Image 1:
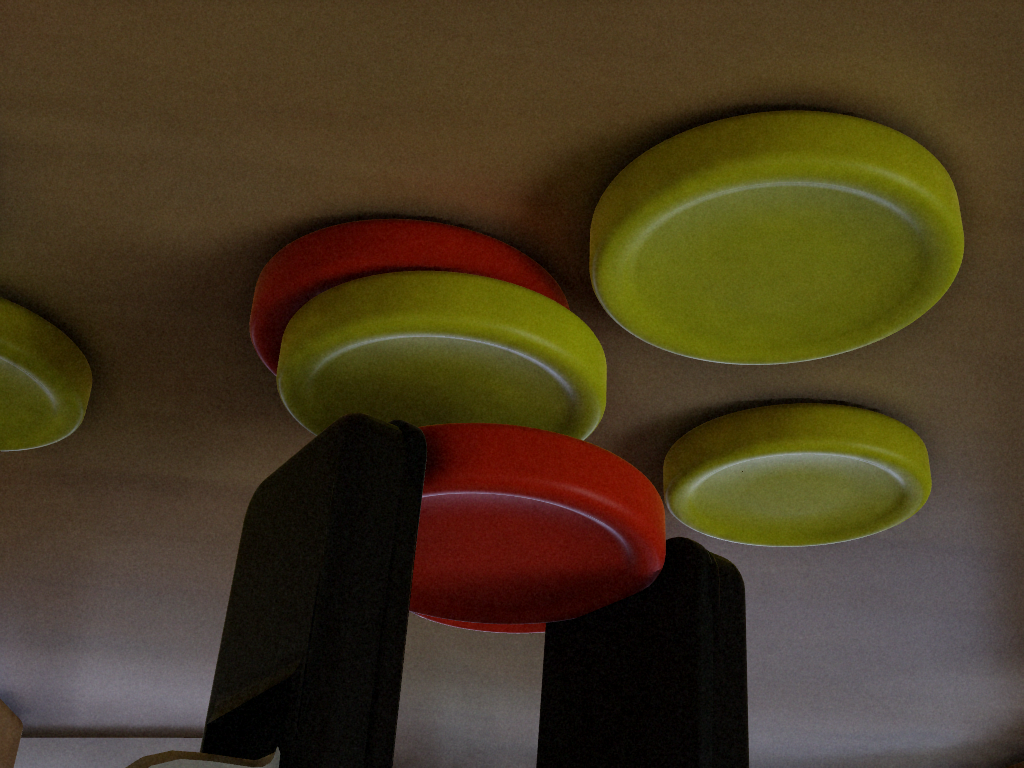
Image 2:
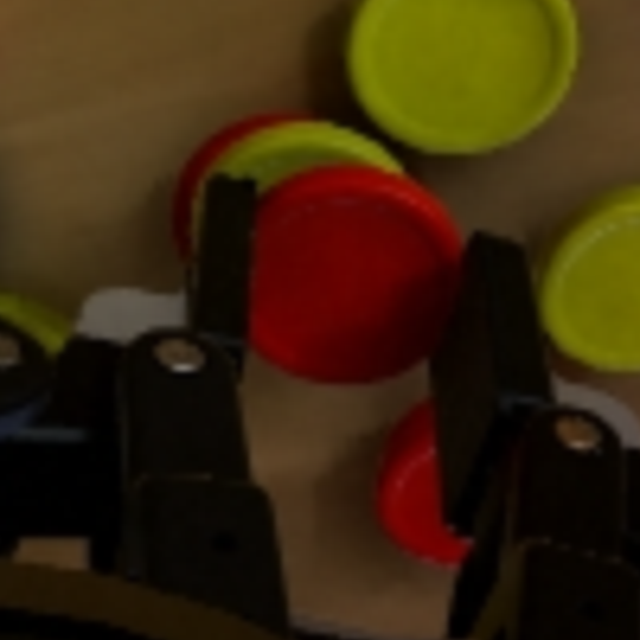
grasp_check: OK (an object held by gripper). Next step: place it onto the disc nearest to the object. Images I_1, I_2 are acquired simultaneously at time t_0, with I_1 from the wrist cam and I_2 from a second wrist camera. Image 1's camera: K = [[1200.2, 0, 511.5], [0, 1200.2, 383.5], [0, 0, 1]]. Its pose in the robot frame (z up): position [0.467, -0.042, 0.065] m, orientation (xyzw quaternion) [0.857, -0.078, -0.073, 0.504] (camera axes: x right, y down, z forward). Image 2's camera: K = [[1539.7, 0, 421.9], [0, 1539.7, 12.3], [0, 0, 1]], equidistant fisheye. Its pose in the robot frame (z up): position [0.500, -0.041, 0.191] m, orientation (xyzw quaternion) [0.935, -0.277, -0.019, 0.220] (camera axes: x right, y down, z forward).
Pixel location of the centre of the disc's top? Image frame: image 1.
[441, 408]
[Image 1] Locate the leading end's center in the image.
[491, 505]
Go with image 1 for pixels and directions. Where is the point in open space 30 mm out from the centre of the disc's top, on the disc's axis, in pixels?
[414, 722]
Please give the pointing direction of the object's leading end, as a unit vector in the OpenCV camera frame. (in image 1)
[0.05, -0.84, 0.54]
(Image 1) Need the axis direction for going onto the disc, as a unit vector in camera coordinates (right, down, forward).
[0.05, -0.88, 0.48]
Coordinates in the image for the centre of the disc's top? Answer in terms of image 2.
[305, 239]
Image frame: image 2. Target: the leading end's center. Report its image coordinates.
[344, 267]
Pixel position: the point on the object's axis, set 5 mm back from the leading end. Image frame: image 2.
[345, 287]
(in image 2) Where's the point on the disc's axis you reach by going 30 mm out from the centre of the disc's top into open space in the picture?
[310, 373]
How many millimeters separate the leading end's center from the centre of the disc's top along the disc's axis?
10.0 mm
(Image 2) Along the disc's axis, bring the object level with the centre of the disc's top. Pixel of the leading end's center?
[341, 226]
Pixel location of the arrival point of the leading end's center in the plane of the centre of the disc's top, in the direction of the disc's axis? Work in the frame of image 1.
[497, 410]
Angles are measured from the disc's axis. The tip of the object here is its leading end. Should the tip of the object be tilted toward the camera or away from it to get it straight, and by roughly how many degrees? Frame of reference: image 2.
Toward the camera, 3°
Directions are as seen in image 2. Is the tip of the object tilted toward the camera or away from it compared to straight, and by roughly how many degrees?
Away from the camera, 3°
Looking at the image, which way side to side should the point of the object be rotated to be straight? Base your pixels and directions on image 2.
Left
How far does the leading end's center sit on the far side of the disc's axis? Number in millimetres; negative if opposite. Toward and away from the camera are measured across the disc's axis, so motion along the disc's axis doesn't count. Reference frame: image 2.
-1.8
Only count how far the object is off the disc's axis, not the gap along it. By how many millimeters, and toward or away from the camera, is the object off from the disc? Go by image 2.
1.8 mm toward the camera.
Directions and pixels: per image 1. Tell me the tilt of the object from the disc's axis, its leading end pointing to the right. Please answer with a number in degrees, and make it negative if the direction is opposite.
+1
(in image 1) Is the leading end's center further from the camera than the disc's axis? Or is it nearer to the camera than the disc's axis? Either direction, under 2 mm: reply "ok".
ok
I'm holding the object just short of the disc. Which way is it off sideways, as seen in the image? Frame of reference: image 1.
Right.
